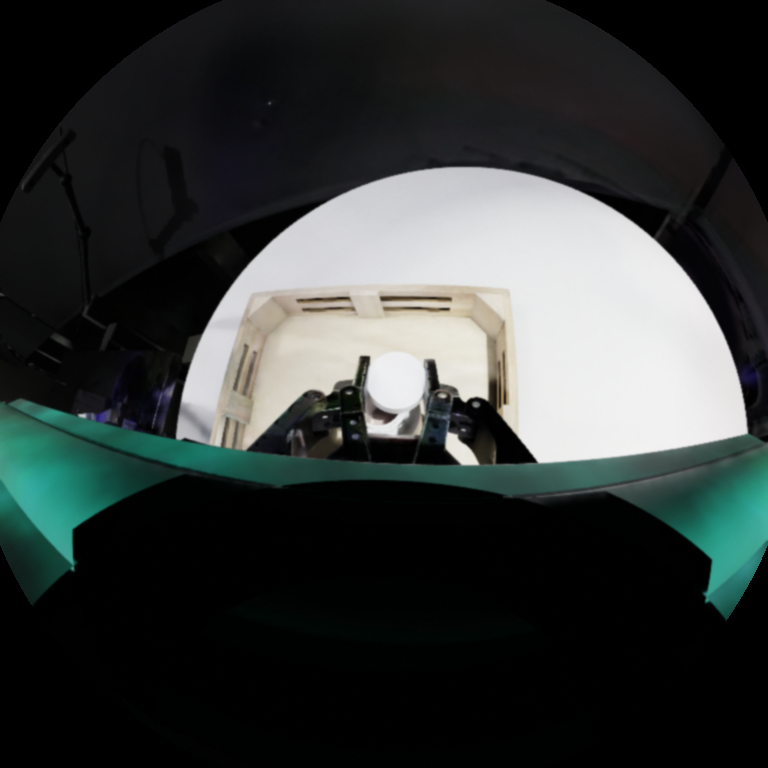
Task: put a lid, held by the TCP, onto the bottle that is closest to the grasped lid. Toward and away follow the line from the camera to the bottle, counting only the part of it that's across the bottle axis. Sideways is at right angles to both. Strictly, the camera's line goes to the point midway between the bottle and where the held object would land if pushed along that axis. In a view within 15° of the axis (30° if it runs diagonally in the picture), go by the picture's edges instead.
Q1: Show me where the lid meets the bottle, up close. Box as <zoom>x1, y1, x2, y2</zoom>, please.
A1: <zoom>330, 320, 480, 470</zoom>
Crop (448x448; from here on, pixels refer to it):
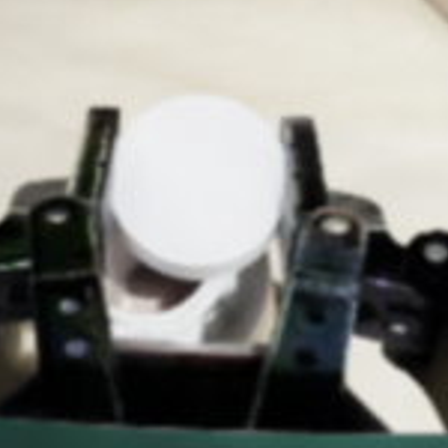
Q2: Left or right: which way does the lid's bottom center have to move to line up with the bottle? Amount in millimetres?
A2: left, 16.3 mm
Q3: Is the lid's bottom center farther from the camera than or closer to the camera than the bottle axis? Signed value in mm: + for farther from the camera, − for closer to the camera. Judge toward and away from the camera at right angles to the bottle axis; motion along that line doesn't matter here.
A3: +4.0
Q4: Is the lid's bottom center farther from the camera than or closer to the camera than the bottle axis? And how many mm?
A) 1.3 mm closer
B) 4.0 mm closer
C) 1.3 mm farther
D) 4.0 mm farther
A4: D
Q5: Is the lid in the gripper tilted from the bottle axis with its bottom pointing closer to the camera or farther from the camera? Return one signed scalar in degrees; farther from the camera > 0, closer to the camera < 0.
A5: +4
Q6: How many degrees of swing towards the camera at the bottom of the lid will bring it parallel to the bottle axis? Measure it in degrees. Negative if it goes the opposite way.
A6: +4
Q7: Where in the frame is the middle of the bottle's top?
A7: (145, 247)
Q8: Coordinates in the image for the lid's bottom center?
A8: (197, 193)
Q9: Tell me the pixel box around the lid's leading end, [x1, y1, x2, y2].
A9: [109, 112, 285, 280]
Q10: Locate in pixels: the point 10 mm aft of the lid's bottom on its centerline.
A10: (198, 178)
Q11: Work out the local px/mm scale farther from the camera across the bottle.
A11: 4.1
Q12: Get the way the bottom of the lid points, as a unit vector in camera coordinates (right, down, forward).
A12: [0.02, 0.32, 0.95]
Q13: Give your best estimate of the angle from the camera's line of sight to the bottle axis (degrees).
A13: 18°
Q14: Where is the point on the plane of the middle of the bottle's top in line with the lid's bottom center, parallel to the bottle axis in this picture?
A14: (200, 200)
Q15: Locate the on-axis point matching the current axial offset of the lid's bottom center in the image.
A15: (141, 241)
